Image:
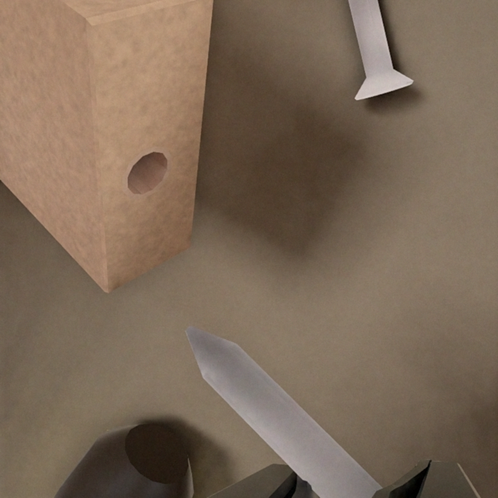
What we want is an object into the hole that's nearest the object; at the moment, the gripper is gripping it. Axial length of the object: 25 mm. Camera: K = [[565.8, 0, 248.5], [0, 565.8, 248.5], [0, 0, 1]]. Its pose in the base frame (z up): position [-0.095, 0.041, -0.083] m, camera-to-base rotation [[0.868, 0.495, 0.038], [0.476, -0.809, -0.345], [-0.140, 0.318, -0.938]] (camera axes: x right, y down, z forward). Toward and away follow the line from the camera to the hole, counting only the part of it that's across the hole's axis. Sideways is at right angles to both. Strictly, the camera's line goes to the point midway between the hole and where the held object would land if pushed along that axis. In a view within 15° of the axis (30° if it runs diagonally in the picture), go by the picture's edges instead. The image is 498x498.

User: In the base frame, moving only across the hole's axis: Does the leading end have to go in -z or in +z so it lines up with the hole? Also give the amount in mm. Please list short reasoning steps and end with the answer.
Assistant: Move down in the image ≈ -8.2 mm, along [-0.24, -0.88, 0.42]
Move away from the camera ≈ -2.0 mm, along [0.43, -0.48, -0.76]
z: -8.2 × 0.42 + -2.0 × -0.76 = -1.9 mm
=> 1.9 mm -z
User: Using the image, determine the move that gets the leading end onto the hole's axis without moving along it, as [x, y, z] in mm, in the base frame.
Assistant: [1.1, 8.2, -1.9]
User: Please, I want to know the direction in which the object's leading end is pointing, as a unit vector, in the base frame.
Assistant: [-0.94, 0.13, -0.30]
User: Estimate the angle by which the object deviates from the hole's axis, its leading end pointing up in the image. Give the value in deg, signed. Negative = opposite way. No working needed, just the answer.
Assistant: 1
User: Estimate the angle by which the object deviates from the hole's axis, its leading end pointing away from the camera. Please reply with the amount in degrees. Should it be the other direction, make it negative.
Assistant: -14
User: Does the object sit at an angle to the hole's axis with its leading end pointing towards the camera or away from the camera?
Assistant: towards
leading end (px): [188, 328]
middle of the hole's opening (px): [147, 173]
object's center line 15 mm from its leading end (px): [307, 448]
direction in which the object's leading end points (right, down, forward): [-0.72, -0.67, 0.21]
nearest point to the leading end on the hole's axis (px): [243, 256]
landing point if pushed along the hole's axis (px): [100, 239]
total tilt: 14 degrees
